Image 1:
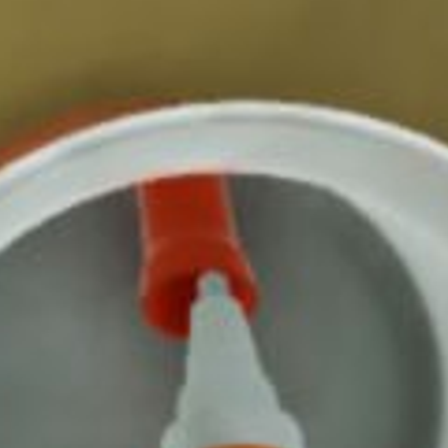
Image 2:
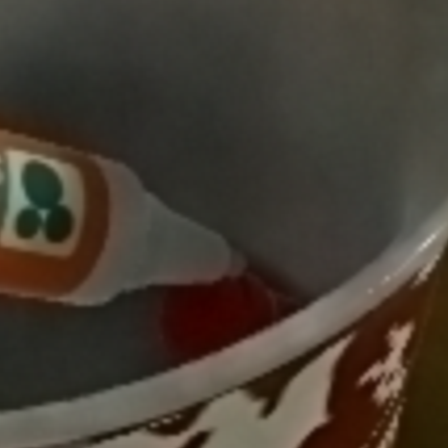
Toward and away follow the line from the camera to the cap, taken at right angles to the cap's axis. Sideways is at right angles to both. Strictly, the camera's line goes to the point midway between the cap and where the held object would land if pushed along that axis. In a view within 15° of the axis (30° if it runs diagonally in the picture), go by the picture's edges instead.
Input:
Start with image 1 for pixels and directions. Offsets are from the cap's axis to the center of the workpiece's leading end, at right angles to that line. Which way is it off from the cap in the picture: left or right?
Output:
Right
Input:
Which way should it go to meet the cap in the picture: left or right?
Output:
Left
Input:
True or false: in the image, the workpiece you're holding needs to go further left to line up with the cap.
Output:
True
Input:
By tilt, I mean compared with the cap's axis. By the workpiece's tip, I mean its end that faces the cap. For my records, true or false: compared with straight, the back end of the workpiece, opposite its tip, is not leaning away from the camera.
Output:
False
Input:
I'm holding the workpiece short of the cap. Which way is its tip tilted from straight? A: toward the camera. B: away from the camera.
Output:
A
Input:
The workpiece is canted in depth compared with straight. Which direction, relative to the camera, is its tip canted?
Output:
Toward the camera
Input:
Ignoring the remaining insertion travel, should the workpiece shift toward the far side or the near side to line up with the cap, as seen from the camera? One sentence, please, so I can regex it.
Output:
It should shift toward the far side.
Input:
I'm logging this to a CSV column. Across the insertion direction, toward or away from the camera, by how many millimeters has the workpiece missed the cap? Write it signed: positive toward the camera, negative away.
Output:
9
